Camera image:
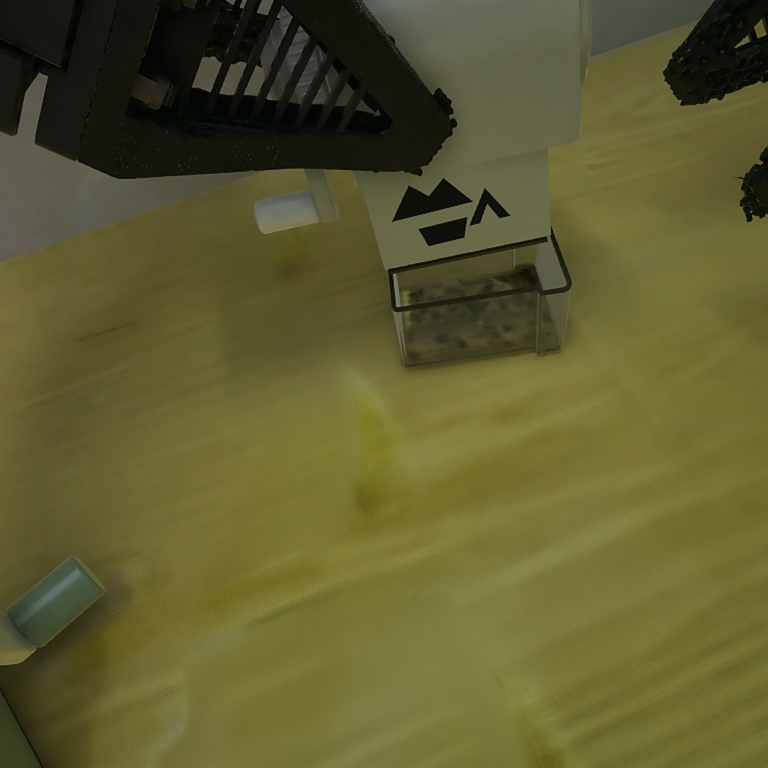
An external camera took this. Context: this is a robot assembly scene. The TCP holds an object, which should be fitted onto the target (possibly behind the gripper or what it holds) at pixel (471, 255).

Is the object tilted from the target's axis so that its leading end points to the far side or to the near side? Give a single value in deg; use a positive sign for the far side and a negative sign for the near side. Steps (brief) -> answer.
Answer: If it were straight, the object would be seen about 55° from end-on
It's seen about 55° from end-on
Its top leans 55 - 55 = 0°
=> 0
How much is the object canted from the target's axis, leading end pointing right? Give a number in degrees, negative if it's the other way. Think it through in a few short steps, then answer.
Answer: Leading end at (456, 211)
50 mm back along its center line: (431, 51)
If it were straight, that would be at (440, 50)
The difference has a component of 9.4 px left
At about 3.87 px/mm, that's 9.4 / 3.87 = 2.4 mm
Its top leans asin(2.4 / 50) = 3° that way, so its leading end points right
=> 3
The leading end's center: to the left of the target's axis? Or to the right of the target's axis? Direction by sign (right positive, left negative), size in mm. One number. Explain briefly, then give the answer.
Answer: Leading end at (456, 211), target at (471, 255)
Gap along the axis ≈ 15.8 mm
Pushed straight on, it lands at (460, 251)
Its miss has a component of 10.5 px left
Scale that way ≈ 3.03 px/mm
Offset = 10.5 / 3.03 = 3.5 mm
=> -3.5
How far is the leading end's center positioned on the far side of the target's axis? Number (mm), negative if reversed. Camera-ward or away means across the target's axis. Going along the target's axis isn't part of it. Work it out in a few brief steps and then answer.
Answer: Leading end at (456, 211), target at (471, 255)
Gap along the axis ≈ 15.8 mm
Pushed straight on, it lands at (460, 251)
Its miss has a component of 5.5 px to the far side
Scale that way ≈ 1.9 px/mm
Offset = 5.5 / 1.9 = 2.9 mm
=> 2.9
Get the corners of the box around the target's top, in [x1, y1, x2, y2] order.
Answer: [383, 199, 576, 317]
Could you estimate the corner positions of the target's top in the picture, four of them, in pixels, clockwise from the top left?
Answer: (383, 227), (542, 199), (576, 287), (392, 317)
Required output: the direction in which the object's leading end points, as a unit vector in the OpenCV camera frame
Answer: [0.21, 0.64, 0.73]
